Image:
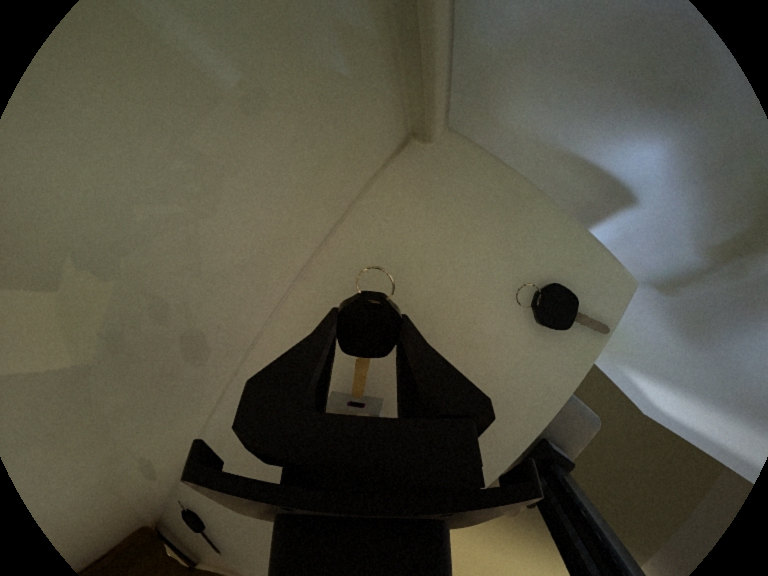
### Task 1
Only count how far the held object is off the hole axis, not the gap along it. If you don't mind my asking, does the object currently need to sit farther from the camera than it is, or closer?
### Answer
farther
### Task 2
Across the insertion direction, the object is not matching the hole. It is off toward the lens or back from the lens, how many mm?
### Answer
Toward the lens, 2.4 mm.
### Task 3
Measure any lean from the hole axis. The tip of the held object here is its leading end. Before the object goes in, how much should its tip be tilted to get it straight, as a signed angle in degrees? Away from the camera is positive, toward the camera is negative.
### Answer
-11.9°
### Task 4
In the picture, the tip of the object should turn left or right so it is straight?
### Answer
right
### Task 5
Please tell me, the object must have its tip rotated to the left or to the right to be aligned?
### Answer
To the right.
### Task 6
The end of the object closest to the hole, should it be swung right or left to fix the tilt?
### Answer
It should be swung right.
